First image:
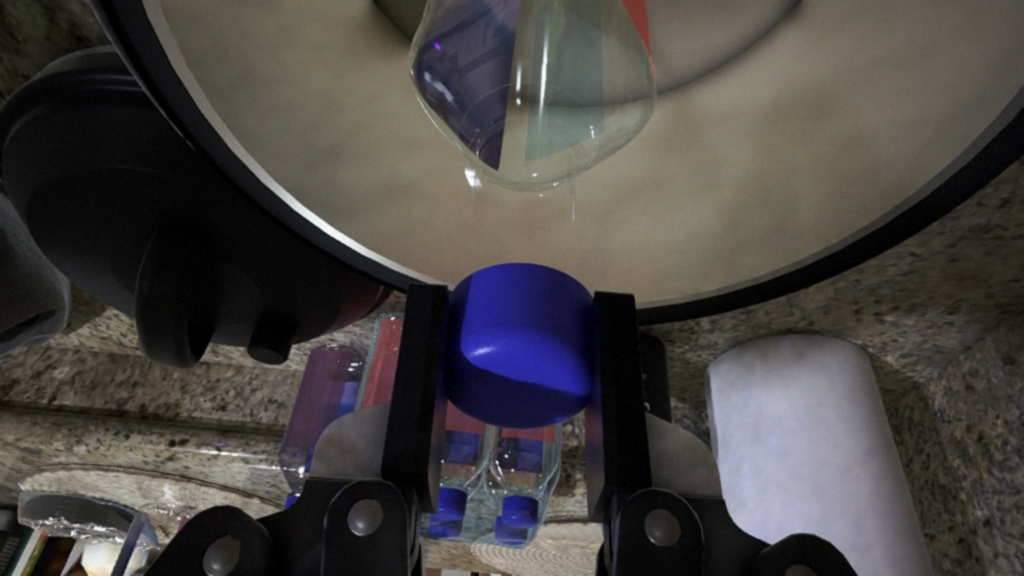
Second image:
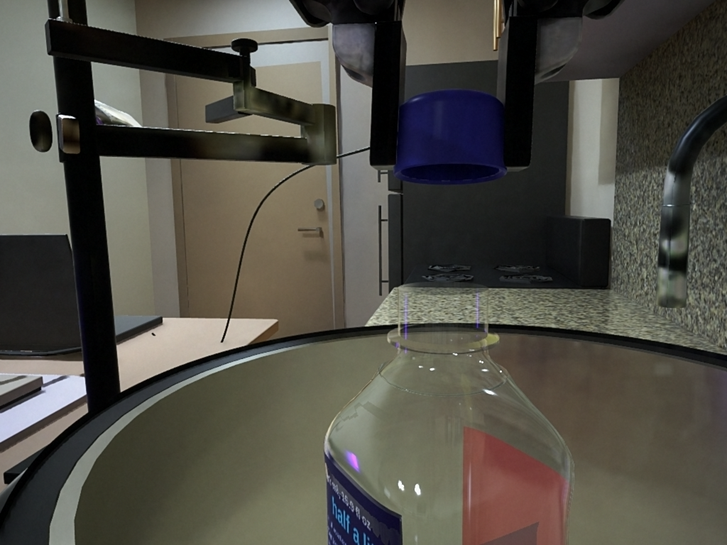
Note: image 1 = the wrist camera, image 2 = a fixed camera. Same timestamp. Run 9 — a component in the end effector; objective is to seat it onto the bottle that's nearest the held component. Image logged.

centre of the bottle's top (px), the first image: (522, 209)
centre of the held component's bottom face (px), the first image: (521, 314)
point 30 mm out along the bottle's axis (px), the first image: (513, 313)
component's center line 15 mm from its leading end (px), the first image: (518, 373)
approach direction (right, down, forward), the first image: [0.07, -0.81, 0.58]
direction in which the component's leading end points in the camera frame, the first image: [0.06, -0.73, 0.68]
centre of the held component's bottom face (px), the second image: (449, 175)
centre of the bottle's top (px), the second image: (442, 287)
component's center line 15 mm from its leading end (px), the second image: (449, 121)
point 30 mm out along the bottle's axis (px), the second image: (442, 180)
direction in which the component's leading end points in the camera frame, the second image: [-0.02, 1.00, -0.01]
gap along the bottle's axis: 31.5 mm
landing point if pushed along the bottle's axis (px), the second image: (448, 286)
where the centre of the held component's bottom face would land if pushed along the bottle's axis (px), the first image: (530, 204)
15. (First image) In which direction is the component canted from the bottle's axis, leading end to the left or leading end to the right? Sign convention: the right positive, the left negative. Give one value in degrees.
-1
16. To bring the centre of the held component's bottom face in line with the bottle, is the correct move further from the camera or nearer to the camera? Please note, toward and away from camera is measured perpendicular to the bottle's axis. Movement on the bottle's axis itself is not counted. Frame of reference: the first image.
further
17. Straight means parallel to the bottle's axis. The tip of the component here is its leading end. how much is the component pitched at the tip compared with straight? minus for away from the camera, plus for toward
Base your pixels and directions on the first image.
-8°
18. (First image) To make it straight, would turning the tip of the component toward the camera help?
Yes
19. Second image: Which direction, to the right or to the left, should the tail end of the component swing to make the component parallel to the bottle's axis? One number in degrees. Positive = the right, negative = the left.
-1
